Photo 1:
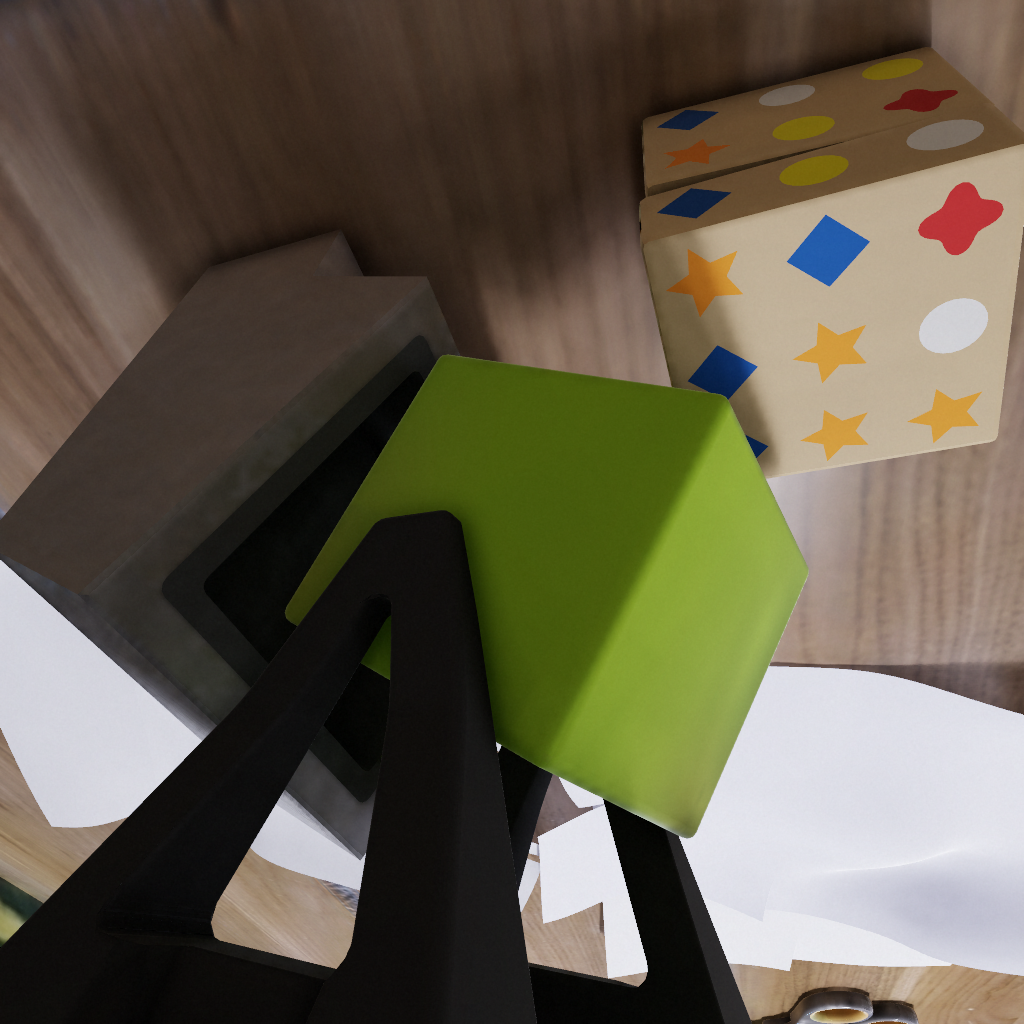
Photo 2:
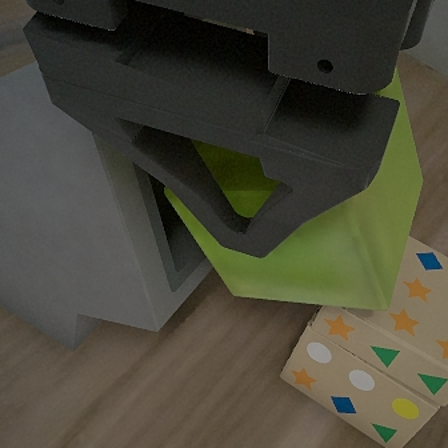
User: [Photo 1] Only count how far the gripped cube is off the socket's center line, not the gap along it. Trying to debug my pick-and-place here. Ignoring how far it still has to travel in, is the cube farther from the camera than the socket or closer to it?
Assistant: Farther
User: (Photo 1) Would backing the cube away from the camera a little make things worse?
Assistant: Yes
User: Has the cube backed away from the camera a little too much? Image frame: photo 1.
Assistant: Yes
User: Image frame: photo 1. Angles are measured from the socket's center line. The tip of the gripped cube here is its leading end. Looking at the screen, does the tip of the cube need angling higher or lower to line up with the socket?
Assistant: Lower
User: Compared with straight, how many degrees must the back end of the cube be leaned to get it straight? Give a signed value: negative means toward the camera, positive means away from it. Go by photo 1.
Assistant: +3.2°
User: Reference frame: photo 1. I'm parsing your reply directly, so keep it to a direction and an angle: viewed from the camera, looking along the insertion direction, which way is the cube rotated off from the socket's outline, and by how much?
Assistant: counterclockwise 17.6°
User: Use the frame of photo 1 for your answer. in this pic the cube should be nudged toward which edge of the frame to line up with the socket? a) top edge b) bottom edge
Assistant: b
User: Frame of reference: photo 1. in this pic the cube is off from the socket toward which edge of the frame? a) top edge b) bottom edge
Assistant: a
